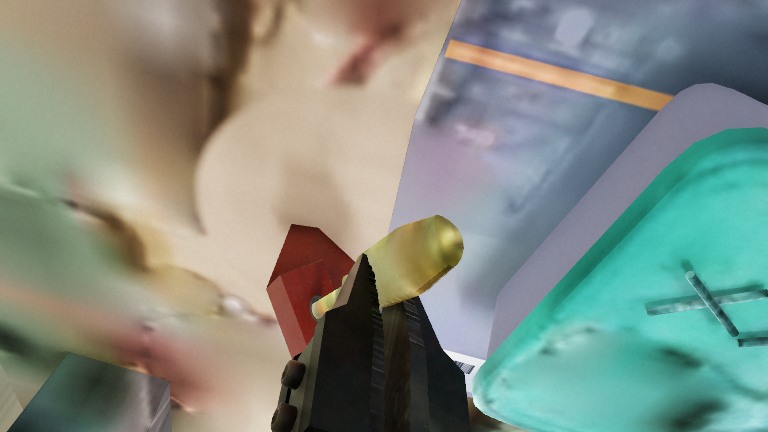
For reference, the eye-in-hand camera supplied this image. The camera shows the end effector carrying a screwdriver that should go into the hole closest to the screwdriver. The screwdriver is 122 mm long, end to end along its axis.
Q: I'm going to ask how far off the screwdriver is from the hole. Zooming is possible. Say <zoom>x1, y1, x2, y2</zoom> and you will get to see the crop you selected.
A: <zoom>260, 270, 360, 370</zoom>
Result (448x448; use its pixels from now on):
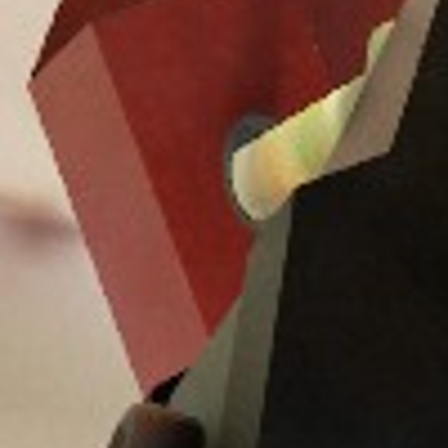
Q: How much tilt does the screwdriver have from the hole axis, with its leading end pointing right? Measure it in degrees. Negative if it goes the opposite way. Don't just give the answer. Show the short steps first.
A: Leading end at [251, 184]
20 mm back along its center line: [305, 157]
If it were straight, that would be at [302, 162]
The difference has a component of 2.2 px right
At about 11.95 px/mm, that's 2.2 / 11.95 = 0.2 mm
Its tail end leans asin(0.2 / 20) = 1° that way, so its leading end points left
So: -1
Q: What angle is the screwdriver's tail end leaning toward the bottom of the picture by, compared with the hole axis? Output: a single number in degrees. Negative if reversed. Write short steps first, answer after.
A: Leading end at [251, 184]
20 mm back along its center line: [305, 157]
If it were straight, that would be at [302, 162]
The difference has a component of 4.8 px toward the top of the picture
At about 12.31 px/mm, that's 4.8 / 12.31 = 0.4 mm
Its tail end leans asin(0.4 / 20) = 1° that way, so its leading end points toward the bottom of the picture
So: -1
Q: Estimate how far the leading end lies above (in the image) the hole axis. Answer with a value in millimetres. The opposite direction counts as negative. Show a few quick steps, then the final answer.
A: Leading end at [251, 184], hole at [269, 176]
Gap along the axis ≈ 1.6 mm
Pushed straight in, it lands at [247, 185]
Its miss has a component of 9.6 px toward the bottom of the picture
Scale that way ≈ 11.21 px/mm
Offset = 9.6 / 11.21 = 0.9 mm
So: -0.9
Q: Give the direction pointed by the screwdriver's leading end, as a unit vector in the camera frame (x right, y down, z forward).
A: [-0.34, 0.27, 0.90]
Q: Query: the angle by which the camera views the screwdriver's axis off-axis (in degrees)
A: 14
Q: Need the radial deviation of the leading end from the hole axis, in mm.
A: 2.2
